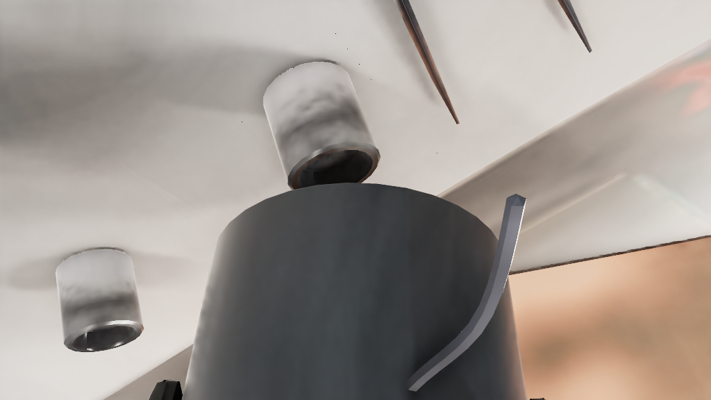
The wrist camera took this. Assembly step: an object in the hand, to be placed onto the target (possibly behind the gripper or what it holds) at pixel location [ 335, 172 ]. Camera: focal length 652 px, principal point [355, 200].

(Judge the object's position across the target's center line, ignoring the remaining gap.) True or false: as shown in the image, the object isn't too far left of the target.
False
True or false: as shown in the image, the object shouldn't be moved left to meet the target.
True
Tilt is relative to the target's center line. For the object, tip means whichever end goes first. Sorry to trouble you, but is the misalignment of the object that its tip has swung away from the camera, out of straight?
Yes
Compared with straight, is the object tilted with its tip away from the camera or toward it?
It's tilted with its tip away from the camera.
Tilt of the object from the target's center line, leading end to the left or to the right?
Right
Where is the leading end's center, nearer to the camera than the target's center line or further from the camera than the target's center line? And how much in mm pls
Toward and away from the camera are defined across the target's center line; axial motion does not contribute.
Further, 7.1 mm
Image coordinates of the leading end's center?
[358, 272]
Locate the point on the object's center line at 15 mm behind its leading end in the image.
[356, 349]
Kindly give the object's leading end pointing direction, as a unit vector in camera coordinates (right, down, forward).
[0.03, -0.79, 0.61]
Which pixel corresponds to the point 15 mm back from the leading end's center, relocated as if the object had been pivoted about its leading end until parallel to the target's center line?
[385, 350]
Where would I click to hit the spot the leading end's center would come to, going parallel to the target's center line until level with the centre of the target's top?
[331, 193]
